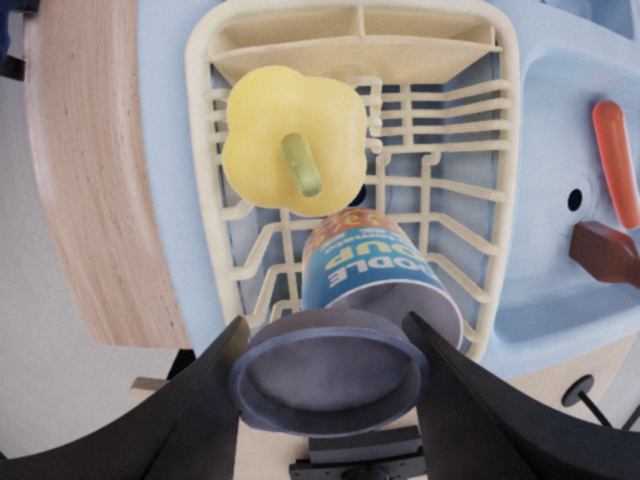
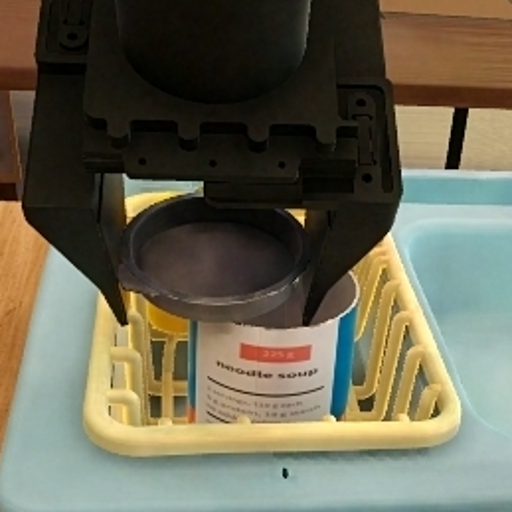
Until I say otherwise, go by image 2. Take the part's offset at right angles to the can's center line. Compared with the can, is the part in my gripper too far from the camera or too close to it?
It's too close to the camera.

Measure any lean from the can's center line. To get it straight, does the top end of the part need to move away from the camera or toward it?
Away

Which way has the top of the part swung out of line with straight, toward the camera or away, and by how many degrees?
Toward the camera, 8°

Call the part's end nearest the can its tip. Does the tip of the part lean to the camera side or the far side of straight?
It leans to the far side, by 8°.

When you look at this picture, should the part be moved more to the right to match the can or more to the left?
right
